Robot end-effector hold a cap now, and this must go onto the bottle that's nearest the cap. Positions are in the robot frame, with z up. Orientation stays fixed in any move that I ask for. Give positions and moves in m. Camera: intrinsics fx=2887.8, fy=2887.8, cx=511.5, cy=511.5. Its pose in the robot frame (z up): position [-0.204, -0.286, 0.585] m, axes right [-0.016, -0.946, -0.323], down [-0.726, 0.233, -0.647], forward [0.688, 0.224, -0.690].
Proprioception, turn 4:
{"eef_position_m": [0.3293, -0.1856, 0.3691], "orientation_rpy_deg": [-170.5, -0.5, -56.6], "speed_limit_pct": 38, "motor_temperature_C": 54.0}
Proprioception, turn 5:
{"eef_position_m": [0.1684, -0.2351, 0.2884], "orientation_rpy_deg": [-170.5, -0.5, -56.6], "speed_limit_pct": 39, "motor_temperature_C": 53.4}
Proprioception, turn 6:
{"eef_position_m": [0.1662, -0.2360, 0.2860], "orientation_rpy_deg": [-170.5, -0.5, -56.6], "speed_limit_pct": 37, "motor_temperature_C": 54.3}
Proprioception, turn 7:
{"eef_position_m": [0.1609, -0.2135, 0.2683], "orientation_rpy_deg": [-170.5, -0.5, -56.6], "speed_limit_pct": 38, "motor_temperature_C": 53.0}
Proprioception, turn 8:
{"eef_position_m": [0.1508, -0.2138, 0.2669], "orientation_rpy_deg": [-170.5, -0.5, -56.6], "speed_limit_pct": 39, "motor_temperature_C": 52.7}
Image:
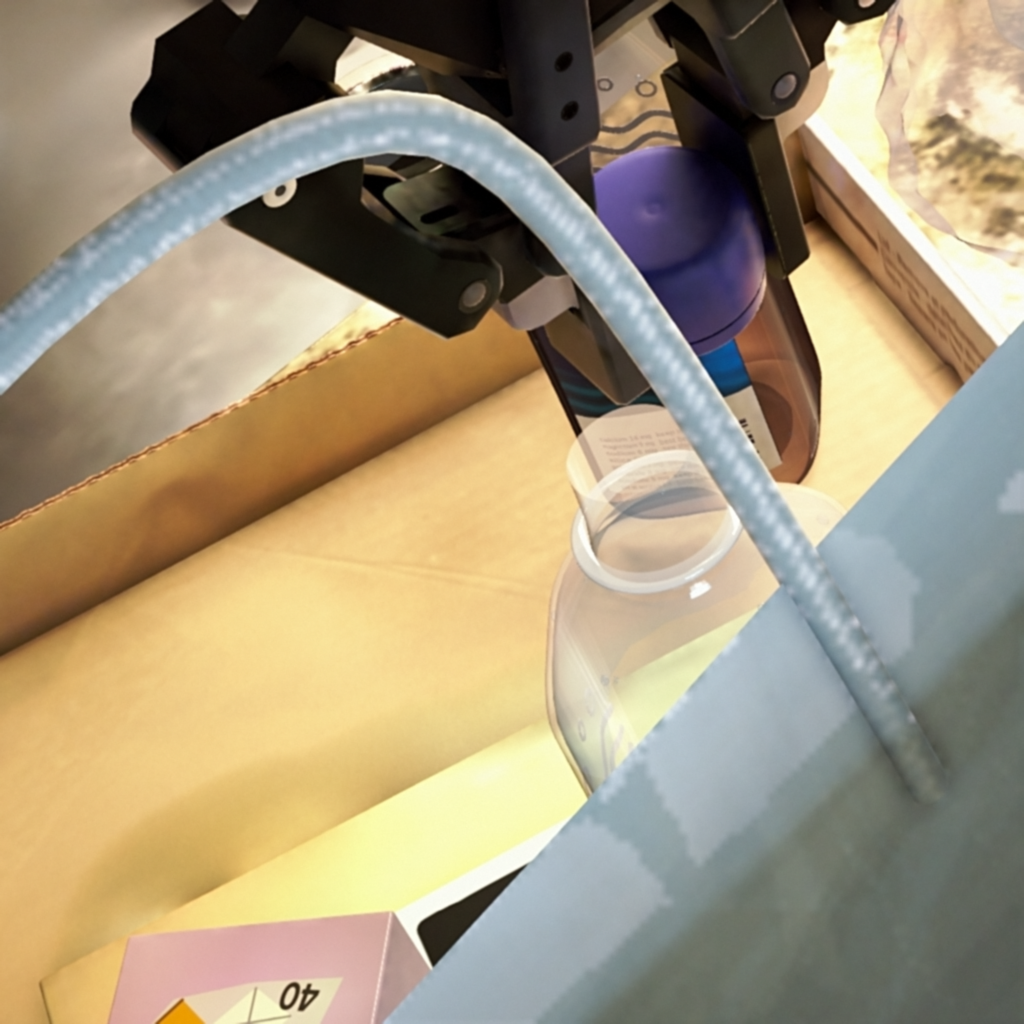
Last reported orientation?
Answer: [-170.5, -0.5, -56.6]
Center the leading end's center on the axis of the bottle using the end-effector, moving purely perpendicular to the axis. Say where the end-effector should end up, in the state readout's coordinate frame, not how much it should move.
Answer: [0.1554, -0.1935, 0.2669]
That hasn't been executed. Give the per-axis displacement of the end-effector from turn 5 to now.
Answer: [-0.0176, 0.0213, -0.0215]
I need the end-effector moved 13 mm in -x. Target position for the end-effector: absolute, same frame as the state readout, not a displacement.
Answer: [0.1378, -0.2138, 0.2669]
